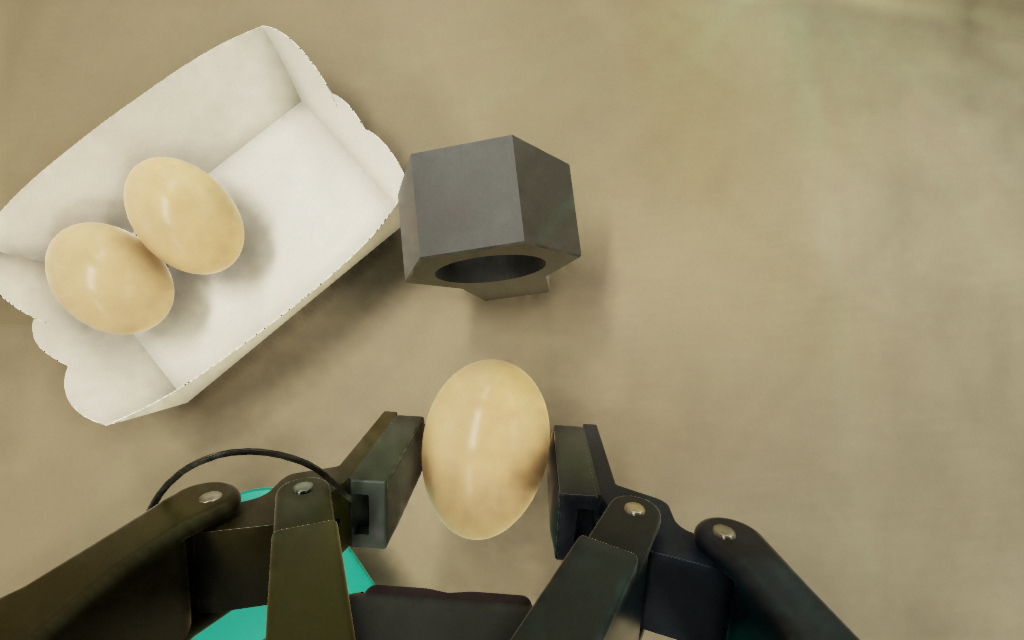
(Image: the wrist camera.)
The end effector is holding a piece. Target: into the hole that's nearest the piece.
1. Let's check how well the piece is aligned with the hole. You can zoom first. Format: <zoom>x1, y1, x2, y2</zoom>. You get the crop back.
<zoom>260, 160, 740, 640</zoom>
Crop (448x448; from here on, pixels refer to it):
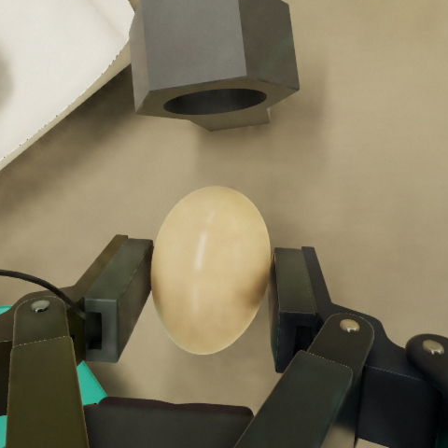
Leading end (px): x=223, y=186
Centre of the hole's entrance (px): x=215, y=103
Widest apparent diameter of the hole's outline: 104 px
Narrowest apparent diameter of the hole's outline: 24 px
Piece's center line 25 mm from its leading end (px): x=212, y=255
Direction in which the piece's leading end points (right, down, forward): [0.15, -0.99, -0.02]
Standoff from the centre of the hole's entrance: 34 mm
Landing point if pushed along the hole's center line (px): x=213, y=95
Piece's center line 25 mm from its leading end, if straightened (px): x=230, y=257
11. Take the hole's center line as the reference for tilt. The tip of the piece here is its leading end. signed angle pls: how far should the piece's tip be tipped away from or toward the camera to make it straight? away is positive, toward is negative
+9°
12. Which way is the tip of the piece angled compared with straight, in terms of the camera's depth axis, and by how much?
Toward the camera, 9°
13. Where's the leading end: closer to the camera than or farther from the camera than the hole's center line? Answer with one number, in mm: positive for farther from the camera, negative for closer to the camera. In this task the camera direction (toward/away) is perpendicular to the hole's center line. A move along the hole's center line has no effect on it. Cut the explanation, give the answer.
-13
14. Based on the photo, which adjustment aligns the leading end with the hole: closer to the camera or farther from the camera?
Farther
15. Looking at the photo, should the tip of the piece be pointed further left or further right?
It should be pointed further left.
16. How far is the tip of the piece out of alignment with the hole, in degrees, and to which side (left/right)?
15 degrees, right
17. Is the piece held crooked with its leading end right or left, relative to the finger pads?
Right
